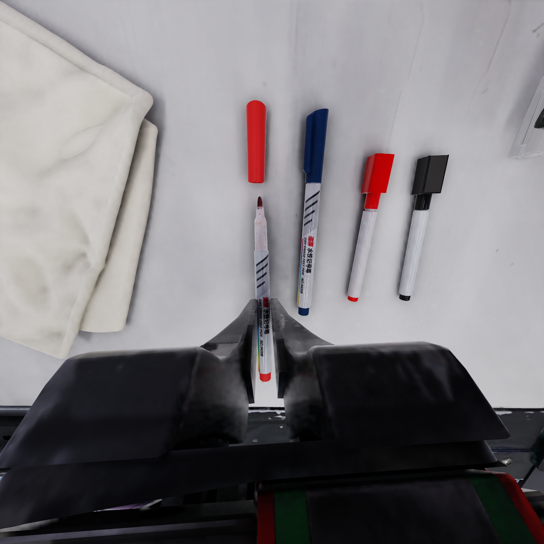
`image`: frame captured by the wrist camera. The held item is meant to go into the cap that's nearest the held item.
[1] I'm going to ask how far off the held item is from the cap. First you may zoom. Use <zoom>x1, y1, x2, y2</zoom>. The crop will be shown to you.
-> <zoom>200, 160, 300, 260</zoom>
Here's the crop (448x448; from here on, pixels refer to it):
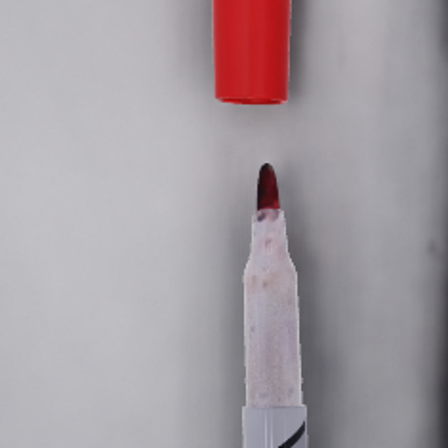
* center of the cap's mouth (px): [251, 101]
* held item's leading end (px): [266, 163]
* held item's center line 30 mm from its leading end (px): [273, 365]
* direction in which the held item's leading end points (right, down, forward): [-0.02, -0.99, -0.17]
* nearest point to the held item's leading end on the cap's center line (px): [251, 163]
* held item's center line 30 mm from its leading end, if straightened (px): [265, 362]
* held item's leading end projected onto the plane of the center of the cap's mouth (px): [267, 100]
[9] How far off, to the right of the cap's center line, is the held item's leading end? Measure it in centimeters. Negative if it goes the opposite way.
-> 0.23
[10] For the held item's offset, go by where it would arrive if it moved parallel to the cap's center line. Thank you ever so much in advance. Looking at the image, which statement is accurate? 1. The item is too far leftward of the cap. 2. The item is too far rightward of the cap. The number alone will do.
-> 2
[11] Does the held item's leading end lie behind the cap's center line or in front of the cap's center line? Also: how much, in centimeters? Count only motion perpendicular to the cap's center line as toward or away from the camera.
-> Can't tell exactly from this view: probably between 0.80 cm in front and 0.50 cm behind. A closer look or another angle would help.
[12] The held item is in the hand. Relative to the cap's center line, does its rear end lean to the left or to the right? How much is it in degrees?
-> right, 2°
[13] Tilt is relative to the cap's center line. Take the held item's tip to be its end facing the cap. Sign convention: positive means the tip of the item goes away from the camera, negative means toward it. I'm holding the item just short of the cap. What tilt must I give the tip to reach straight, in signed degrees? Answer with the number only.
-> -10
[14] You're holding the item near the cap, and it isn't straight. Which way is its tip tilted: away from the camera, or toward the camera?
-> away
